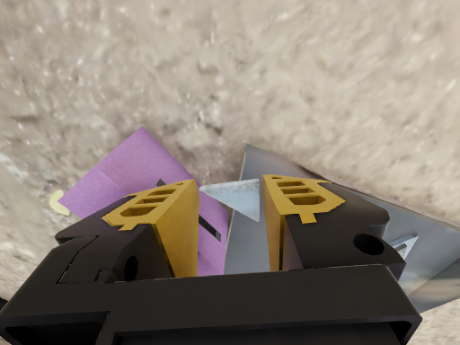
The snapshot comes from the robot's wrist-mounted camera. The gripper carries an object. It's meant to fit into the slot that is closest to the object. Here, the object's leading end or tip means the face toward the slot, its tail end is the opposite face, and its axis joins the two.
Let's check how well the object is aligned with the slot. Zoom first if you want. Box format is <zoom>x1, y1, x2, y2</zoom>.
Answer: <zoom>120, 130, 290, 300</zoom>
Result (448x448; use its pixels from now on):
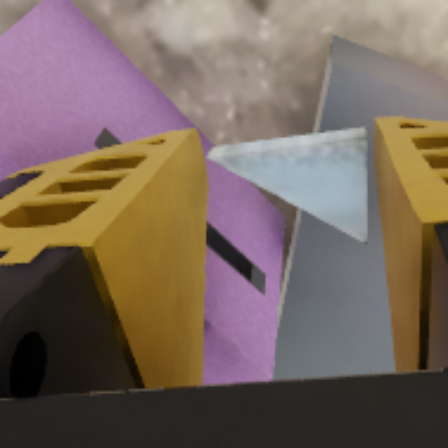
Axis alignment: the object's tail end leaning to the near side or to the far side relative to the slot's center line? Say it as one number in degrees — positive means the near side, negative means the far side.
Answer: 10
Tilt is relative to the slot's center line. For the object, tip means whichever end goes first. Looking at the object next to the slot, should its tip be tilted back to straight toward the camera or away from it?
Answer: Its tip should be tilted back toward the camera.
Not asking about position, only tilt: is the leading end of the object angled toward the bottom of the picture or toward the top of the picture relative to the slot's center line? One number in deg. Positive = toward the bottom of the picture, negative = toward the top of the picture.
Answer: 9
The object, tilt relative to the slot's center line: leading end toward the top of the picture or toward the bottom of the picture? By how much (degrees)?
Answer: Down, 9°
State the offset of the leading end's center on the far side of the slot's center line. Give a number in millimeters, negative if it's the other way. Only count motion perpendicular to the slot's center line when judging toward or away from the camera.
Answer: 1
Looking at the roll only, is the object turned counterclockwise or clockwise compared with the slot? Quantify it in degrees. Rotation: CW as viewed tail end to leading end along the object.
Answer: Counterclockwise, 7°
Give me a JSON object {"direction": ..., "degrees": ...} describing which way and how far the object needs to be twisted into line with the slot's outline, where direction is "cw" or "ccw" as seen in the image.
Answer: {"direction": "cw", "degrees": 7}
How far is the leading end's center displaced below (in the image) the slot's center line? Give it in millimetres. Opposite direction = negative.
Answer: 9
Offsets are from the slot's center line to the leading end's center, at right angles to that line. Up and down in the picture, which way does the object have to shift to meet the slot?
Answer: Up
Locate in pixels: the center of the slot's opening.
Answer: (188, 216)
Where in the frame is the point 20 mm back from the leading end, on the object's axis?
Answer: (352, 143)
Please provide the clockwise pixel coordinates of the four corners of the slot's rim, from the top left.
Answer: (120, 143), (253, 265), (250, 282), (112, 158)
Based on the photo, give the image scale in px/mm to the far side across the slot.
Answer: 2.4
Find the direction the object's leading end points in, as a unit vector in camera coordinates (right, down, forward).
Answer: [-0.61, 0.63, 0.48]
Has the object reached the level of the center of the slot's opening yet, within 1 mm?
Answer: No
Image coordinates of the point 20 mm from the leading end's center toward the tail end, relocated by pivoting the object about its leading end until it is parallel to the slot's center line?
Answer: (366, 153)
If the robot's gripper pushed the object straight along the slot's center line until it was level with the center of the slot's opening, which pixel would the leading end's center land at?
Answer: (209, 248)
